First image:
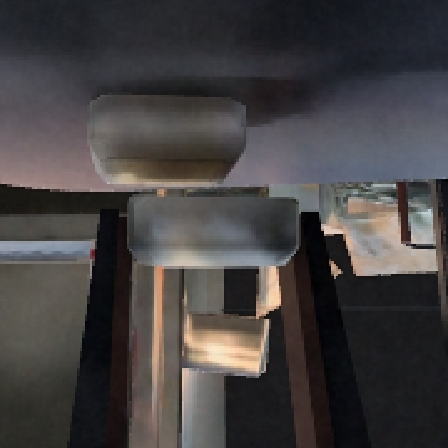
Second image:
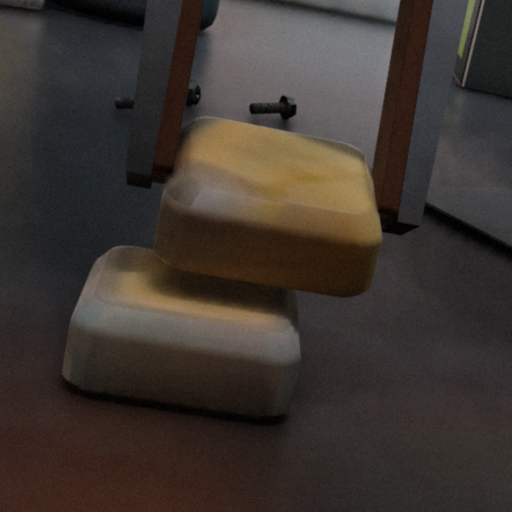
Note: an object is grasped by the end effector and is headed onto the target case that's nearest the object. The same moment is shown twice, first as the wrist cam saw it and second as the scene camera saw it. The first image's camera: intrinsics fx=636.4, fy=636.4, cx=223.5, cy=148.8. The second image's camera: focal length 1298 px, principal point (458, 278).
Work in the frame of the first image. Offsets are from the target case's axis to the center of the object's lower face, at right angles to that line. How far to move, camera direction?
8.5 mm away from the camera.
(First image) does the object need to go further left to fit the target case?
yes
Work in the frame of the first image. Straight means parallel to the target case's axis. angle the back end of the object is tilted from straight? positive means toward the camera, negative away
-9.2°
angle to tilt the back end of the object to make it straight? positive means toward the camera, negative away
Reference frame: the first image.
+9.2°
